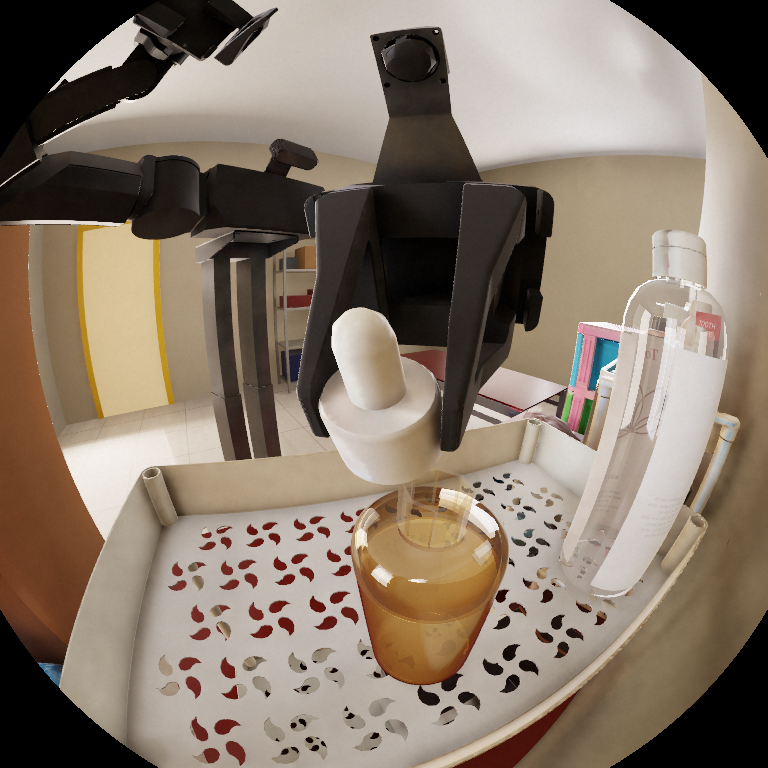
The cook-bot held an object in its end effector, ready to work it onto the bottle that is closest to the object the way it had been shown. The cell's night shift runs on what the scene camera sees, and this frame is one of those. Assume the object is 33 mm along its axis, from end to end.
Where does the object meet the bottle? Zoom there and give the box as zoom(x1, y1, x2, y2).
zoom(190, 210, 540, 560)
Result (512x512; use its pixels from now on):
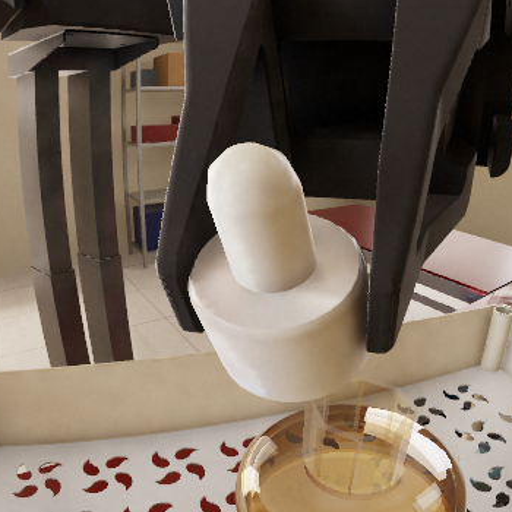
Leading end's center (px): [294, 334]
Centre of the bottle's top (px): [361, 405]
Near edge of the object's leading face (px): [287, 402]
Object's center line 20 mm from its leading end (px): [280, 236]
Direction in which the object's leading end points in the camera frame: [0.10, 0.74, 0.67]
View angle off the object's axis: 38°
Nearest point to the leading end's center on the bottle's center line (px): [370, 330]
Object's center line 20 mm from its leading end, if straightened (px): [298, 208]
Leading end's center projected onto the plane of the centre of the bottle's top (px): [291, 411]
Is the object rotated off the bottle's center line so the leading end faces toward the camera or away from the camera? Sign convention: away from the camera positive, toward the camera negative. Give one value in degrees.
25
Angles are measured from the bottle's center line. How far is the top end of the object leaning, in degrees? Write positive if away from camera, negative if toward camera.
-25°
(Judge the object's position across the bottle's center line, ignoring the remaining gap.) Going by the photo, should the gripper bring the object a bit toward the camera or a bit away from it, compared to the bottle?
A bit away from the camera, 3 mm.
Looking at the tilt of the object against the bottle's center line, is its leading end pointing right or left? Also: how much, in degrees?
4° right
